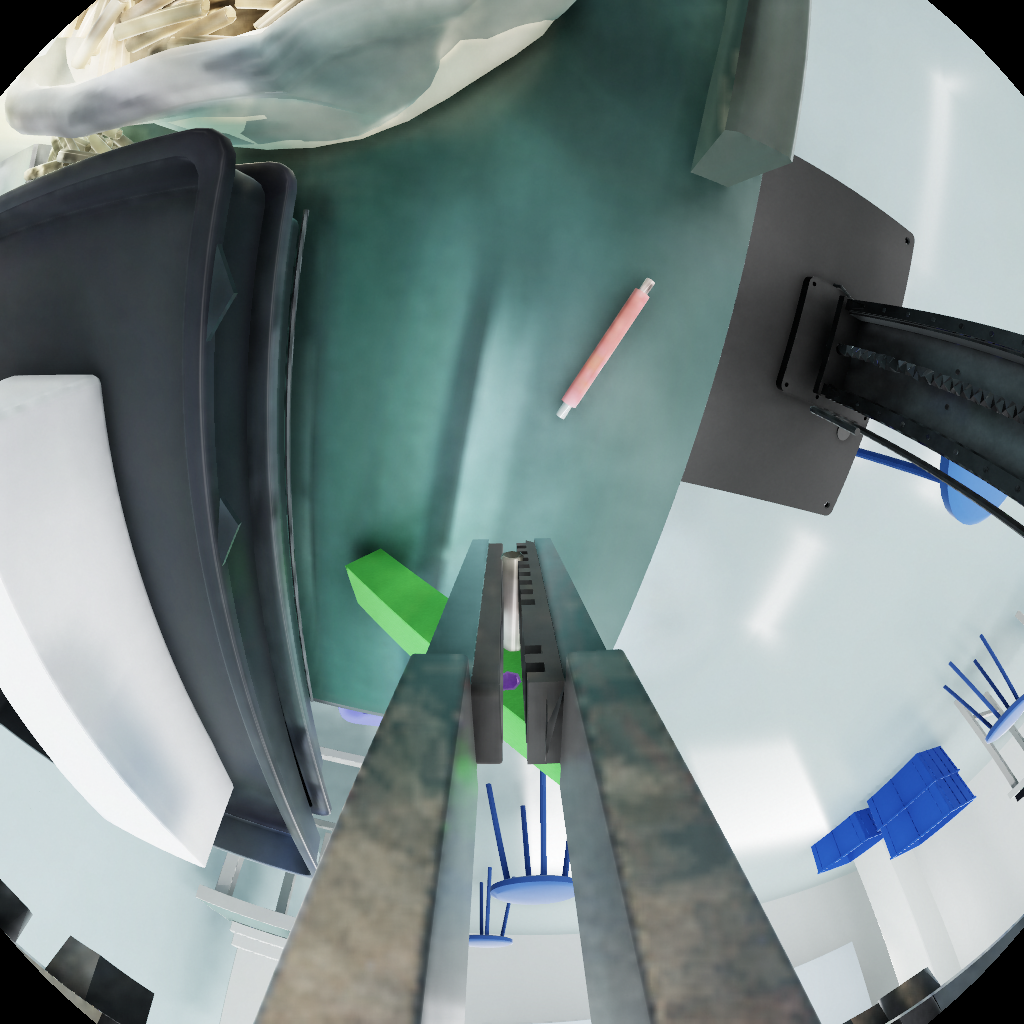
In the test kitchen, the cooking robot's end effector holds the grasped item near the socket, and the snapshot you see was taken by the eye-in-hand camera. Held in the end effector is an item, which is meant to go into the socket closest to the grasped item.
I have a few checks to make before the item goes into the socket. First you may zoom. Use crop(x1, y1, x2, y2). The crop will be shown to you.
crop(410, 540, 630, 760)
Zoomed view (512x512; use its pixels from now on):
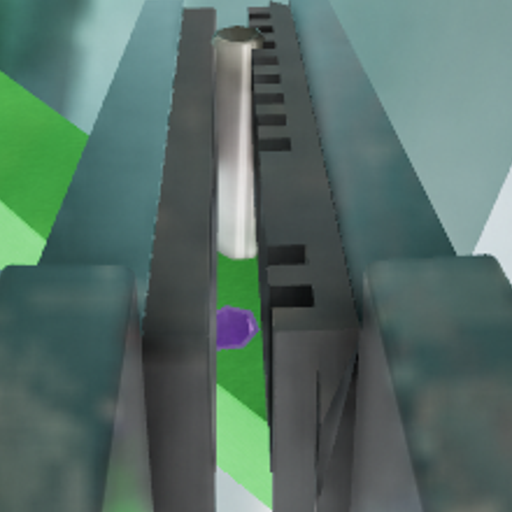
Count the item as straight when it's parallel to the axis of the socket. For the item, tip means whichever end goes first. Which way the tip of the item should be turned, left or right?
It should be turned to the right.
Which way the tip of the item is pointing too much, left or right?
It points too much to the left.
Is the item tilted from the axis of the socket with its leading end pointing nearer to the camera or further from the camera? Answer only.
nearer
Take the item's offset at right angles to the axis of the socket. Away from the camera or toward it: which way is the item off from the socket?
toward
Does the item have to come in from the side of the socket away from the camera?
No
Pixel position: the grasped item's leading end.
(240, 248)
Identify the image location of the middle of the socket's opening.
(228, 328)
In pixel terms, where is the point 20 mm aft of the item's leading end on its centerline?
(238, 45)
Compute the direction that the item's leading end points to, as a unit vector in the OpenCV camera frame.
[0.01, 0.96, 0.29]
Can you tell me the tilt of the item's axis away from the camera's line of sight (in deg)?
56 deg
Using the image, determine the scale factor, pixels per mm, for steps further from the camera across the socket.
7.3
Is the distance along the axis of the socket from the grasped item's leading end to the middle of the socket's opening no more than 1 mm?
no
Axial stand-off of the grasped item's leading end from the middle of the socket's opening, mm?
13.2 mm
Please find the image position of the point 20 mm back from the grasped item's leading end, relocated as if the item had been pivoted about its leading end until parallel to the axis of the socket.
(213, 66)
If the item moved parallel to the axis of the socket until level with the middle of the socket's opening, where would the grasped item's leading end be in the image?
(255, 342)
